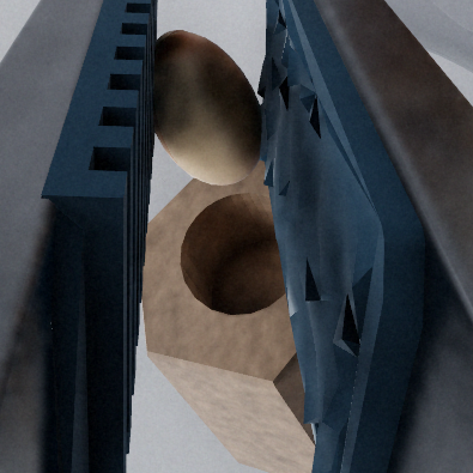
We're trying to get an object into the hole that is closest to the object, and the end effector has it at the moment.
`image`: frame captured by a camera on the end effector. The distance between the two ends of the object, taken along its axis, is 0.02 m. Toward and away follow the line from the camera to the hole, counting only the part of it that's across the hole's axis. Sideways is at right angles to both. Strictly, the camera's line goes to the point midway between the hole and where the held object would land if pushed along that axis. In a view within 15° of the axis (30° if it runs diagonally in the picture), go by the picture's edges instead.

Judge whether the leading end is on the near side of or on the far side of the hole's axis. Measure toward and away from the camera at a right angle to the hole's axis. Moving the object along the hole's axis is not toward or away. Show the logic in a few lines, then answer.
Leading end at [232, 172], hole at [238, 250]
Gap along the axis ≈ 16.2 mm
Pushed straight in, it lands at [273, 246]
Its miss has a component of 15.9 px to the near side
Scale that way ≈ 6.67 px/mm
Offset = 15.9 / 6.67 = 2.4 mm
Final answer: near side

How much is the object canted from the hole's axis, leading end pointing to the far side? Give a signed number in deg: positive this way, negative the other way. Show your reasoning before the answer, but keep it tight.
If it were straight, the object would be seen about 42° from end-on
It's seen about 49° from end-on
Its back end leans 49 - 42 = 7° to the far side, so its leading end points to the near side
Final answer: -7

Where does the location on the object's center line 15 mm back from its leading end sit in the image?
[187, 74]

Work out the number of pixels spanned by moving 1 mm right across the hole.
7.5

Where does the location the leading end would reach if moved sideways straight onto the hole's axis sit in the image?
[195, 177]

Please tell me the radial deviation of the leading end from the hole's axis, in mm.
4.8

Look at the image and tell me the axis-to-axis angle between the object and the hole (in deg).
8
